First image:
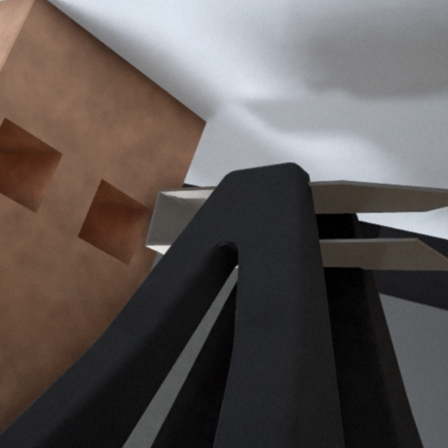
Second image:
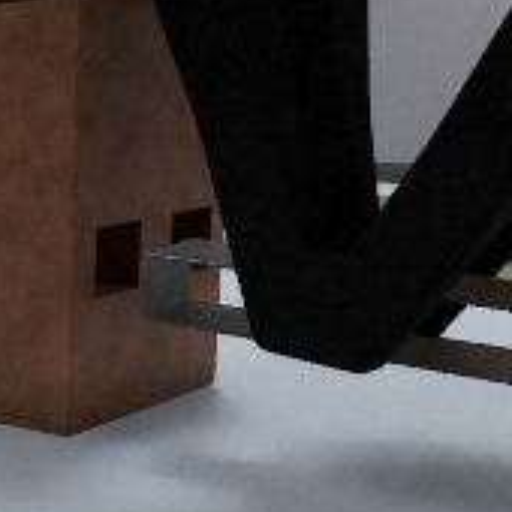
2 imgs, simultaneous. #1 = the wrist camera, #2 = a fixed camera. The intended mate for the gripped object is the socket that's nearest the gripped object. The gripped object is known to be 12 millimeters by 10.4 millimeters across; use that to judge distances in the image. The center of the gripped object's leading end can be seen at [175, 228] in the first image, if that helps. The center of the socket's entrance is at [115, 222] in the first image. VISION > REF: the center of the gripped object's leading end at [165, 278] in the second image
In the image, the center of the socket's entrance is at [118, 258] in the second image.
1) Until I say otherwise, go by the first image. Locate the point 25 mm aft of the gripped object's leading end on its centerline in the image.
[286, 227]
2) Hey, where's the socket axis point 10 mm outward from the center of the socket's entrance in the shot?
[151, 226]
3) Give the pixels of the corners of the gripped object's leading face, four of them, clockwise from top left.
[158, 188], [203, 212], [190, 267], [143, 245]
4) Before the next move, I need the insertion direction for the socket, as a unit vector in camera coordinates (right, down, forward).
[-0.67, 0.02, 0.74]
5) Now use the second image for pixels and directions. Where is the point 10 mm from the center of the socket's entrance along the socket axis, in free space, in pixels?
[180, 262]
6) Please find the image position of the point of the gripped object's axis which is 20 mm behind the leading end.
[311, 300]
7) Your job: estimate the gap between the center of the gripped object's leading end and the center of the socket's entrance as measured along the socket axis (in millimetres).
10.4 mm
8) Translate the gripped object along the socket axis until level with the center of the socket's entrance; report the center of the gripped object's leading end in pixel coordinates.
[100, 273]
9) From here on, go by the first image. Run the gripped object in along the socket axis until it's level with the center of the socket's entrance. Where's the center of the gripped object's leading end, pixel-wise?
[137, 225]
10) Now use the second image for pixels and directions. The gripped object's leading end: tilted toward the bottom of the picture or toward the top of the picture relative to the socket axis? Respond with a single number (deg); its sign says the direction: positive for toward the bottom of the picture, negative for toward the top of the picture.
-4.3
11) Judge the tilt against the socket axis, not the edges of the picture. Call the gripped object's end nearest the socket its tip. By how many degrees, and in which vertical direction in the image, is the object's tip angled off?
4.3° up
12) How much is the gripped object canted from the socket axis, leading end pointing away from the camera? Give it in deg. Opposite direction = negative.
-1.0
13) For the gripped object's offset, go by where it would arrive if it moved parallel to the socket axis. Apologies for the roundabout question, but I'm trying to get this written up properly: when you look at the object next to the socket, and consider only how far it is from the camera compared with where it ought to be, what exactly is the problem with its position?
It's too close to the camera
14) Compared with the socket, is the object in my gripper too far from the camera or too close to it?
It's too close to the camera.
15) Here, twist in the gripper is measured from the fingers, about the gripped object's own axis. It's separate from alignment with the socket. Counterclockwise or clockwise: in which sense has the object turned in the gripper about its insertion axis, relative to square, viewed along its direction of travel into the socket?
Counterclockwise
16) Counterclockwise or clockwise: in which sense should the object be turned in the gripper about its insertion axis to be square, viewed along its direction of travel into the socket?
Clockwise
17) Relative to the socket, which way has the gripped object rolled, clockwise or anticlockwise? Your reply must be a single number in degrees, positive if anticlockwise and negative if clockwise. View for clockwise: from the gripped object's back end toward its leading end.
+4.6
